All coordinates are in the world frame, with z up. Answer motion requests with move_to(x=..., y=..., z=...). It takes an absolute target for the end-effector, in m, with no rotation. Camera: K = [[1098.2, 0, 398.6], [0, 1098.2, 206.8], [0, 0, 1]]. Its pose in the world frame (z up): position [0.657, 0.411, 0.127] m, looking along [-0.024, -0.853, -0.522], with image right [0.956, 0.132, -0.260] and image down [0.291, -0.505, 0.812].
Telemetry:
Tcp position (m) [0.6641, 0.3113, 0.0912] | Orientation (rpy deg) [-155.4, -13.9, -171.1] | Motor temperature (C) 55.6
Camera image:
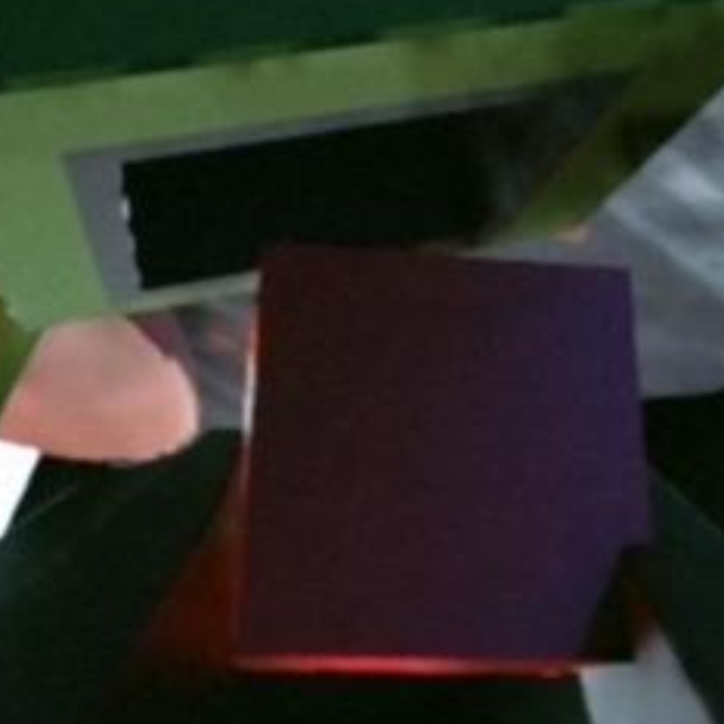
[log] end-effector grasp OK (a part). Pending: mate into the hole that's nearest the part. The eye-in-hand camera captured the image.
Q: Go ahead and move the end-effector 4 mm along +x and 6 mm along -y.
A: move_to(x=0.6681, y=0.3053, z=0.0912)
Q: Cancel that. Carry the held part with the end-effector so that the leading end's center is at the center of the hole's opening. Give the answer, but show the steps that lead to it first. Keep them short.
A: Now at [0.6641, 0.3113, 0.0912]
Move by [-0.0090, 0.0147, 0.0002]
x: 0.6641 - 0.0090 = 0.6551
y: 0.3113 + 0.0147 = 0.3260
z: 0.0912 + 0.0002 = 0.0914
Final answer: move_to(x=0.6551, y=0.3260, z=0.0914)
